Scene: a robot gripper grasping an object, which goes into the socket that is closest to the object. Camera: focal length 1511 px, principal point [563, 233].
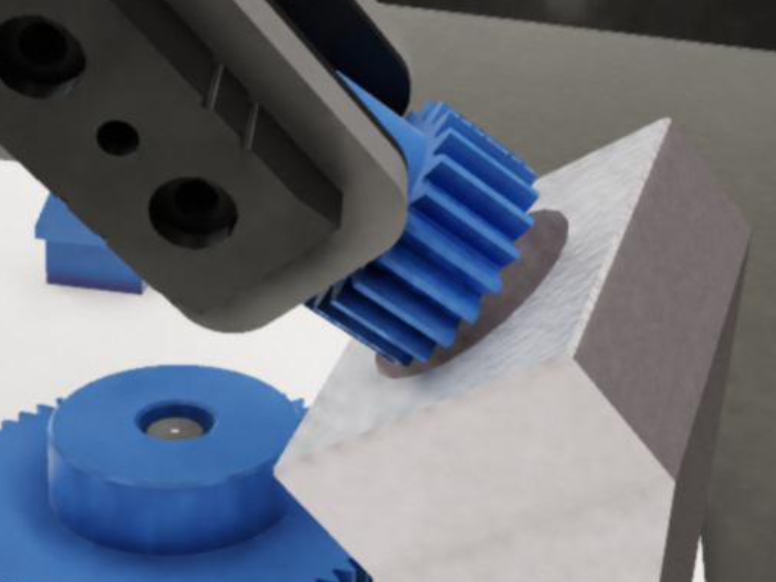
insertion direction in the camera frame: [0.58, 0.73, 0.35]
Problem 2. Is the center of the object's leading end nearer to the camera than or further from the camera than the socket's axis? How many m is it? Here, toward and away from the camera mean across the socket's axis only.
nearer, 0.0035 m
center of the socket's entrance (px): [470, 291]
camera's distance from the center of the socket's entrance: 14.7 cm
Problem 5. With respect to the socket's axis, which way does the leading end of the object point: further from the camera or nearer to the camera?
further
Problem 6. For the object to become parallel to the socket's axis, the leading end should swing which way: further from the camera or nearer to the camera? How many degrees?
nearer, 3 degrees
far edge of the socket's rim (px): [445, 261]
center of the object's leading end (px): [460, 262]
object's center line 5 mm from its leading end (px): [418, 234]
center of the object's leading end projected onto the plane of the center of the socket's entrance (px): [486, 294]
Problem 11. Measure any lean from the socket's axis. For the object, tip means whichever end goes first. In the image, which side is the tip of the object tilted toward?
Right
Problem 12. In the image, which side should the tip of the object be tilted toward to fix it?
Left
